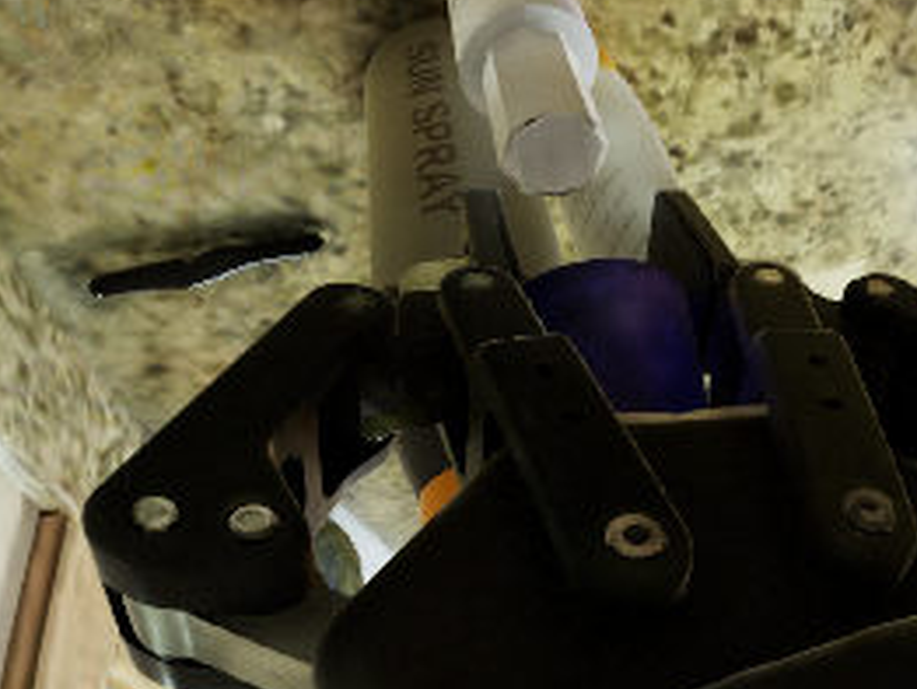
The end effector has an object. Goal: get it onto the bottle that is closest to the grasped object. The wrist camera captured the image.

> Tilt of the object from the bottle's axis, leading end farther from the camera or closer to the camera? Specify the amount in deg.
Closer, 4°

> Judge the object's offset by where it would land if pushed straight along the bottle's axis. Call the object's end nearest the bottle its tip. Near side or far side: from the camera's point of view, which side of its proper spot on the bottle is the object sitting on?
Far side

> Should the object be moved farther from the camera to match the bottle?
No
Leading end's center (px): (593, 318)
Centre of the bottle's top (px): (554, 155)
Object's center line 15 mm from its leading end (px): (603, 386)
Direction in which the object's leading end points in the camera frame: [0.02, -0.68, 0.73]
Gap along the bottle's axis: 38 mm
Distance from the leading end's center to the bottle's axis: 10 mm
